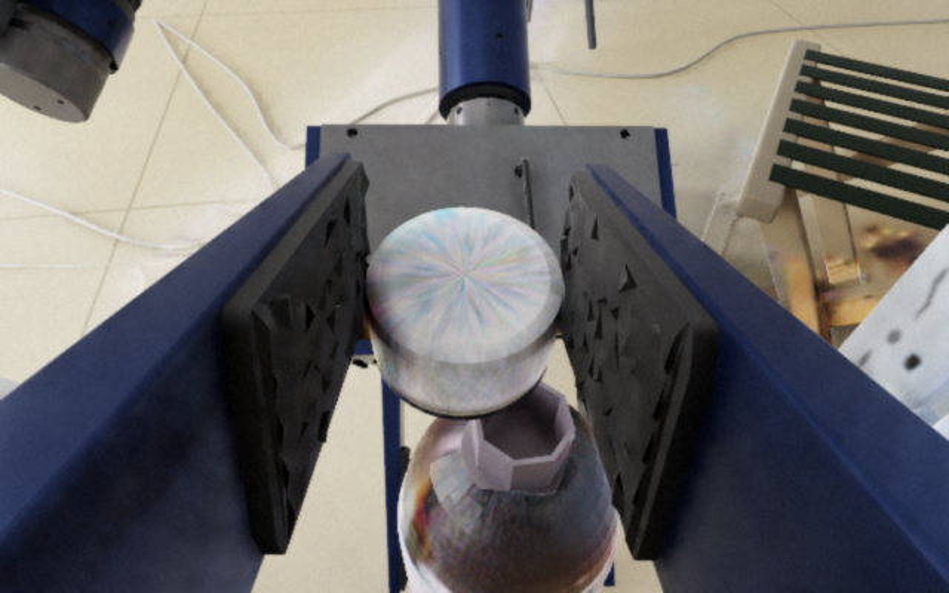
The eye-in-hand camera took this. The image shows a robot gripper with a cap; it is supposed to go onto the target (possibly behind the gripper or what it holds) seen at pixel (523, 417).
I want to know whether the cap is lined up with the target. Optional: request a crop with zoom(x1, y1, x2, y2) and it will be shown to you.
zoom(170, 63, 700, 593)
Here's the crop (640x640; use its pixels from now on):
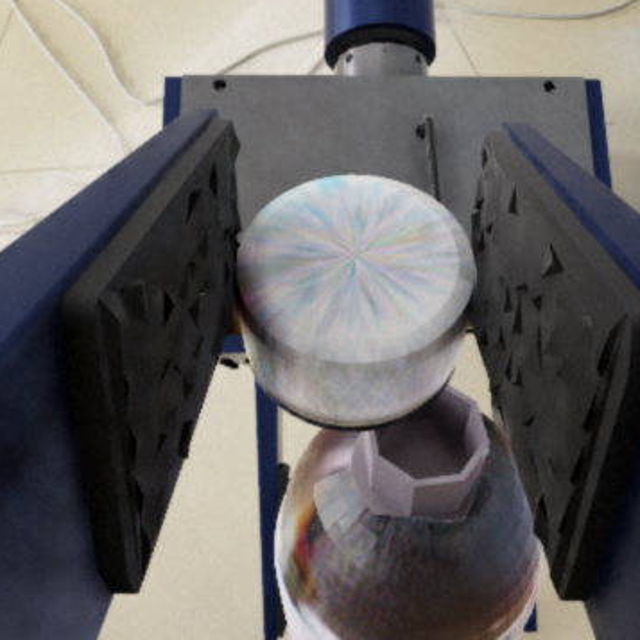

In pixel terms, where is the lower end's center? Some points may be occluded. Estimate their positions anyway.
(353, 331)

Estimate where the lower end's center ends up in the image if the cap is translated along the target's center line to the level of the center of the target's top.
(350, 474)

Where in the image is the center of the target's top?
(426, 428)

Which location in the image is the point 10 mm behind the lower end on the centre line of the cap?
(354, 292)

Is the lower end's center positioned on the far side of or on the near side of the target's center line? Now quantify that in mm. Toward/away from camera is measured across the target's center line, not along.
12.5 mm to the near side

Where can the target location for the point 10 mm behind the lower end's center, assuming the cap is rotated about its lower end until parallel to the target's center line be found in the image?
(354, 286)

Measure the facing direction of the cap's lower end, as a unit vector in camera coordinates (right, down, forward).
[-0.03, 0.59, 0.81]

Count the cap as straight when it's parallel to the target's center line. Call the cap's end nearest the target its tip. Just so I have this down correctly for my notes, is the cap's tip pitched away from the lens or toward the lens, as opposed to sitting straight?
Away

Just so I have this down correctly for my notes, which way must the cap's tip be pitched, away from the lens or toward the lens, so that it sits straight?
Toward

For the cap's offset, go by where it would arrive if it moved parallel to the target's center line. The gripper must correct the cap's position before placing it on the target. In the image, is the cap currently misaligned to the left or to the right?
To the left

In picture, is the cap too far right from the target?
No
